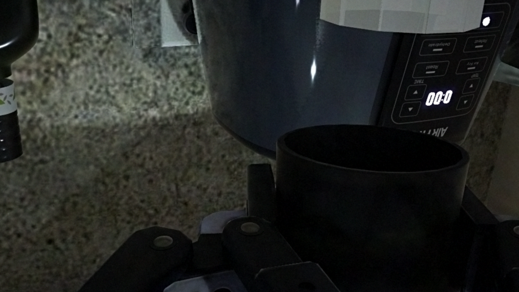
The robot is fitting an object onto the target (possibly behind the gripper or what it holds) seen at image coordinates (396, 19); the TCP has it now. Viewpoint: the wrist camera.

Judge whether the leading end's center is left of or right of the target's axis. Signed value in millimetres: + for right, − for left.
-2.4
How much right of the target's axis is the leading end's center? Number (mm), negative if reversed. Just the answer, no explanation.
-2.4
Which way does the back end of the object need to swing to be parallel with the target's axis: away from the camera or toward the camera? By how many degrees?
6° away
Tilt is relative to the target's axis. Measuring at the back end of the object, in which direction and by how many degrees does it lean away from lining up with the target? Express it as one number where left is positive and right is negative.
-2°
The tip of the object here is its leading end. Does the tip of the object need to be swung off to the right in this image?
Yes.
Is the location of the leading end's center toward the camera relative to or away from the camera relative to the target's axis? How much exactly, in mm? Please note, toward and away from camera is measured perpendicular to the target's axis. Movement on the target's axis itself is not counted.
25.2 mm toward
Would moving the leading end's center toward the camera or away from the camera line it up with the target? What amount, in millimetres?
25.2 mm away
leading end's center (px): (370, 144)
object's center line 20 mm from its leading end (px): (363, 218)
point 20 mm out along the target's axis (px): (386, 91)
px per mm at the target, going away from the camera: 0.5
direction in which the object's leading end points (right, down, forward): [0.02, -0.96, -0.29]
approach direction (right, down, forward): [0.02, -0.92, -0.39]
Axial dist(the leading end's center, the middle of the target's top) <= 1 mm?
no
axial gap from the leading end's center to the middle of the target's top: 27.0 mm
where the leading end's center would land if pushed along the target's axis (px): (384, 34)
